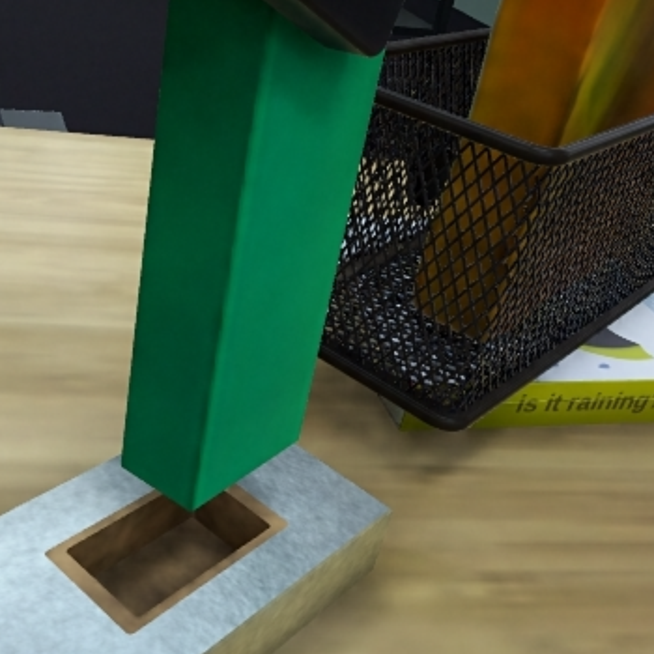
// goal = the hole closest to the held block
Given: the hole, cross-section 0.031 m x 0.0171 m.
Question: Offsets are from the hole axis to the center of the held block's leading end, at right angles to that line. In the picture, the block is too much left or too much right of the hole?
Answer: Too much right
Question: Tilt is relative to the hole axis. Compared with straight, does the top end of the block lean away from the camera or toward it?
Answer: away
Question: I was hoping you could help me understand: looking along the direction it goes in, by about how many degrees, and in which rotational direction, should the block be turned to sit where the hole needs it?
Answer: 4° clockwise
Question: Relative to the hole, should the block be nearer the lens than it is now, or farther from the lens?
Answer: Nearer
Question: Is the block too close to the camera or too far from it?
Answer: Too far
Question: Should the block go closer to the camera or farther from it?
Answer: Closer
